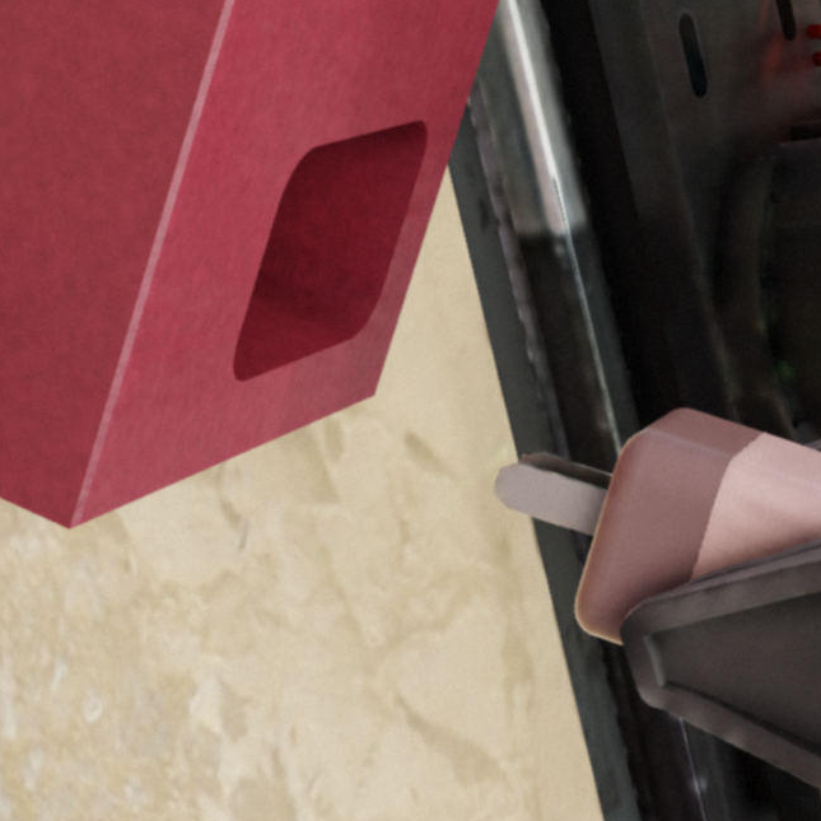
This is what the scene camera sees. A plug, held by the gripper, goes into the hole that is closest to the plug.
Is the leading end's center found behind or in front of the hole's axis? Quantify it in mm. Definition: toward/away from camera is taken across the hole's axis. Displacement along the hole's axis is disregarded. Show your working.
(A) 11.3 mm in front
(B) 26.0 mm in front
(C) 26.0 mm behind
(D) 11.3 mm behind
Leading end at (506, 473), hole at (334, 247)
Gap along the axis ≈ 25.8 mm
Pushed straight in, it lands at (338, 400)
Its miss has a component of 63.9 px away from the viewer
Scale that way ≈ 2.46 px/mm
Offset = 63.9 / 2.46 = 26.0 mm
So: C

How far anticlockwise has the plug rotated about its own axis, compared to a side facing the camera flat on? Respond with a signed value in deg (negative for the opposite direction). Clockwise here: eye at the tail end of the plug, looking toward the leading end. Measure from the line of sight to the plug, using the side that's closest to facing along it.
10

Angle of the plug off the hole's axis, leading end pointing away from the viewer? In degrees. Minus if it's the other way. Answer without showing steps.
-6

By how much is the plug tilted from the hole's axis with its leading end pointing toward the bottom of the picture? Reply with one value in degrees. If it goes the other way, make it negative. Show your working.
Leading end at (506, 473)
30 mm back along its center line: (720, 543)
If it were straight, that would be at (710, 560)
The difference has a component of 19.5 px toward the top of the picture
At about 7.64 px/mm, that's 19.5 / 7.64 = 2.6 mm
Its tail end leans asin(2.6 / 30) = 5° that way, so its leading end points toward the bottom of the picture
So: 5

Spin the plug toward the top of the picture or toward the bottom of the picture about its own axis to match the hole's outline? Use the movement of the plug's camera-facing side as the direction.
down

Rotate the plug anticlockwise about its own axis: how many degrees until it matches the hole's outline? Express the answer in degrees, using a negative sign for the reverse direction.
7

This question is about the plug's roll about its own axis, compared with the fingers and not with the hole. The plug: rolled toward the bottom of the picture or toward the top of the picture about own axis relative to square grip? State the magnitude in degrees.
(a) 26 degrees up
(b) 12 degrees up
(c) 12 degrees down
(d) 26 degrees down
b
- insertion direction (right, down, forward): [-0.89, -0.36, 0.29]
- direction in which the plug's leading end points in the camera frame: [-0.94, -0.30, 0.18]
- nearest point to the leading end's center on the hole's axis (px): (512, 321)
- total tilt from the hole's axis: 8 degrees
